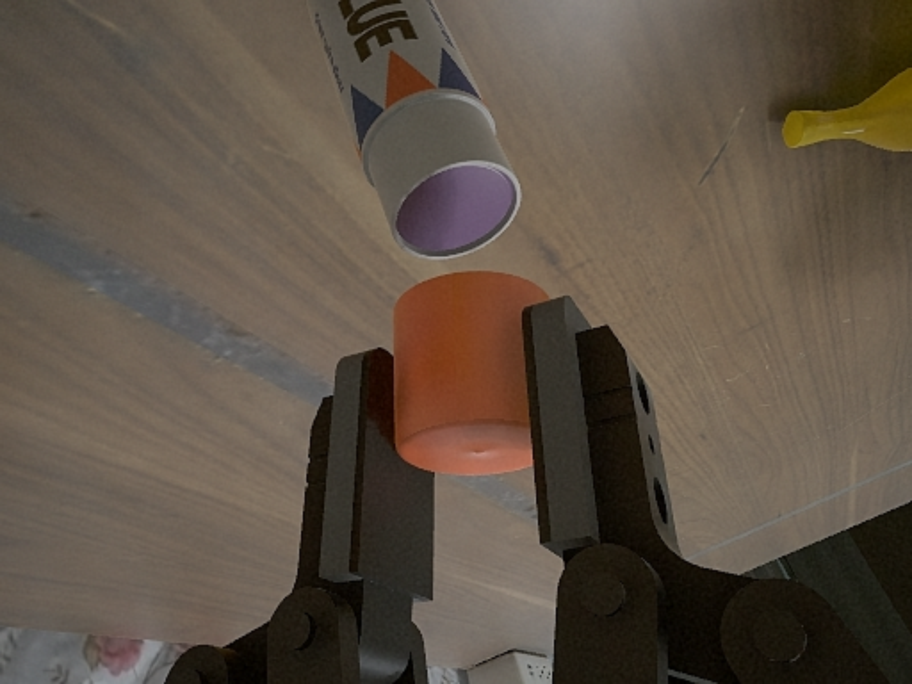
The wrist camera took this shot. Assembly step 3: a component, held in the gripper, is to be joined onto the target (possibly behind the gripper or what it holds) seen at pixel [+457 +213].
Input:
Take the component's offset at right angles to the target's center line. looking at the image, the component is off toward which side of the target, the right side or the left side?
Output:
the left side
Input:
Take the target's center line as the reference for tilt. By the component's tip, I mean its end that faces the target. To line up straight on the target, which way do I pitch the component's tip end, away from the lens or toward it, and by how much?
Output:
Away from the lens, 2.3°
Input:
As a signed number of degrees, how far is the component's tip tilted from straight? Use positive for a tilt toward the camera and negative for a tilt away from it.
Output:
+2.3°
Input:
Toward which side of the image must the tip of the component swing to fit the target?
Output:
Left
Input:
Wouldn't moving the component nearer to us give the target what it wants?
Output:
Yes
